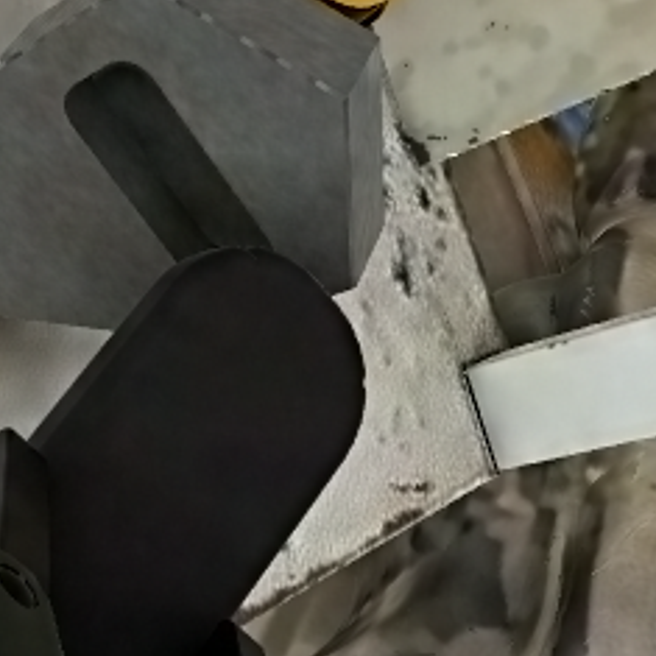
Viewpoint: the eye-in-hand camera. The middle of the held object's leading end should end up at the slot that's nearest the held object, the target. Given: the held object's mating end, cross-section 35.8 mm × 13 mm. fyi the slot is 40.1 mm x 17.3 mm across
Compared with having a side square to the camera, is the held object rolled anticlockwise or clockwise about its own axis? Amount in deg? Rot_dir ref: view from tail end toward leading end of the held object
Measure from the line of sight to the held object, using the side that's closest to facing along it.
Clockwise, 26 degrees
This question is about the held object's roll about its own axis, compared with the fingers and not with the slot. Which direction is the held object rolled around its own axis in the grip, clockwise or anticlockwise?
Clockwise
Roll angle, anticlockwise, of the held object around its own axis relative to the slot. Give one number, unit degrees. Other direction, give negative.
+3
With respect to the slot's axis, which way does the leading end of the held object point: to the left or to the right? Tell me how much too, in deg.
Right, 8 degrees
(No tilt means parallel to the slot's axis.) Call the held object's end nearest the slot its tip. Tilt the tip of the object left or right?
Left
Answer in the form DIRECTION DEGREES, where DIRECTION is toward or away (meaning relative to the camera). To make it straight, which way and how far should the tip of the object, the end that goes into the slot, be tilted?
away 21
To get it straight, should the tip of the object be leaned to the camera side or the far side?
Lean it 21° to the far side.
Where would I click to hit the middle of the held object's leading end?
(311, 292)
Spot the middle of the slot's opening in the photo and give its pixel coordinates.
(170, 182)
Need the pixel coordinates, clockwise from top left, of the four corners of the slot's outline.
(50, 97), (132, 50), (286, 265), (202, 296)
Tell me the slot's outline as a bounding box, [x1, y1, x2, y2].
[50, 50, 286, 296]
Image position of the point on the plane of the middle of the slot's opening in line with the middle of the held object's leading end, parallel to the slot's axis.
(323, 266)
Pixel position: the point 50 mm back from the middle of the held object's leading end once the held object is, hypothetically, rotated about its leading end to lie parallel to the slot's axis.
(190, 540)
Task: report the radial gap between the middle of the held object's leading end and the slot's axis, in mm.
26.5 mm
